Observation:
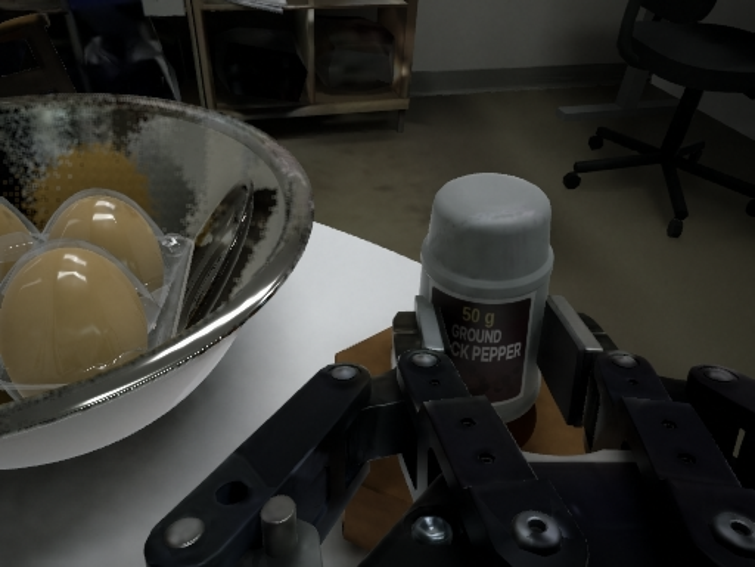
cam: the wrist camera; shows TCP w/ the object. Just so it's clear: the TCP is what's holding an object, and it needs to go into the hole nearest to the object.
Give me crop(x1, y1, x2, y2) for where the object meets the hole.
crop(200, 60, 660, 520)
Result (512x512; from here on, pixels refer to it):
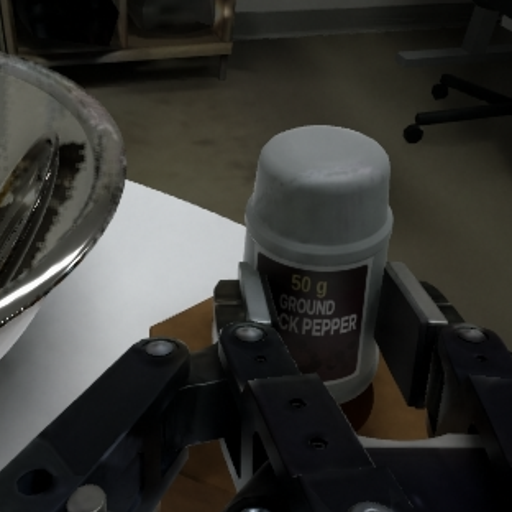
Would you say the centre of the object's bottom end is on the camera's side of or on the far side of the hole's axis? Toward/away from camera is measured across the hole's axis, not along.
far side
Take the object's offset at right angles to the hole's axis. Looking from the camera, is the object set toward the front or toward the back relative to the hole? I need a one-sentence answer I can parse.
It is set toward the back.
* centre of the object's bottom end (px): (303, 352)
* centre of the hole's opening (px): (298, 380)
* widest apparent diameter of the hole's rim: 153 px
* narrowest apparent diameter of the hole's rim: 116 px
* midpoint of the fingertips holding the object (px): (313, 297)
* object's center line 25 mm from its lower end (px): (310, 290)
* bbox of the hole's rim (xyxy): [224, 325, 373, 445]
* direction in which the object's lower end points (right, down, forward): [0.03, 0.81, 0.59]
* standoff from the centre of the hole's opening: 4.9 mm
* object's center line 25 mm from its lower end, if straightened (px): (319, 293)
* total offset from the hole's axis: 7.0 mm
